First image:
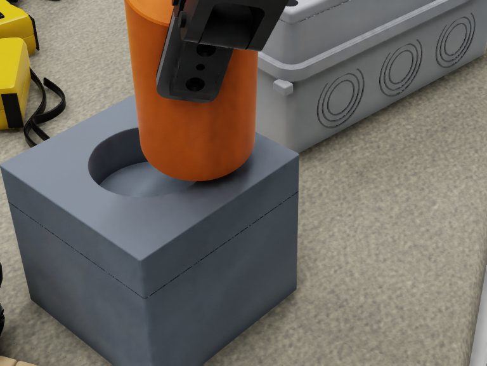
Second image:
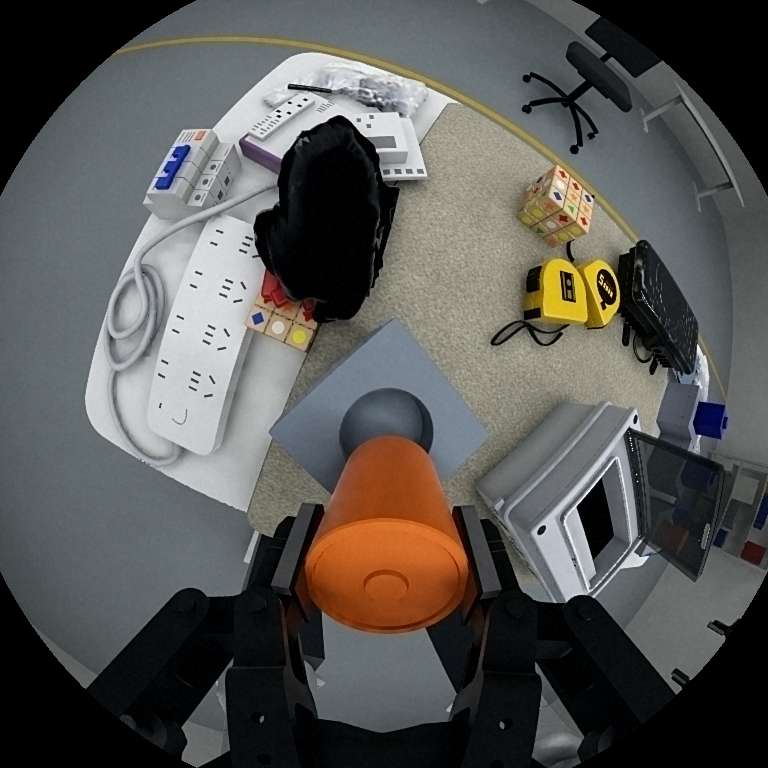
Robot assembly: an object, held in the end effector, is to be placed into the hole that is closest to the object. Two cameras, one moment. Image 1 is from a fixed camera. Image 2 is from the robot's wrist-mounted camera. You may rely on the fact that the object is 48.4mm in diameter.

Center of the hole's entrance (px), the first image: [149, 159]
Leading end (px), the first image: [197, 138]
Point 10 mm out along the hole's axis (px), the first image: [147, 139]
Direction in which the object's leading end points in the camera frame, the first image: [-0.01, 0.64, 0.77]
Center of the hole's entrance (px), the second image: [388, 436]
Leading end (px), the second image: [389, 479]
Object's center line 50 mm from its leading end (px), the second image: [387, 531]
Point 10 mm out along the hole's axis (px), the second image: [392, 441]
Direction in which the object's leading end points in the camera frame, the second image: [0.03, -0.09, 1.00]
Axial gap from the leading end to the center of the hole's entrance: 9.9 mm
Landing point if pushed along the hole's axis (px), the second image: [385, 472]
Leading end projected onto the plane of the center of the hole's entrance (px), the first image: [198, 157]
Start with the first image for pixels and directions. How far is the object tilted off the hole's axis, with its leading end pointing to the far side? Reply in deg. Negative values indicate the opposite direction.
13
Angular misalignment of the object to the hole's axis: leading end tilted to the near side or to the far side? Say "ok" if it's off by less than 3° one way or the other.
Far side
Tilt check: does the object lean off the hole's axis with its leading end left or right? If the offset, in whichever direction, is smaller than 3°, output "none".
none
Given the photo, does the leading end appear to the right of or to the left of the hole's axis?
Right
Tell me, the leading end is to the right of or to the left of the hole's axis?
Right
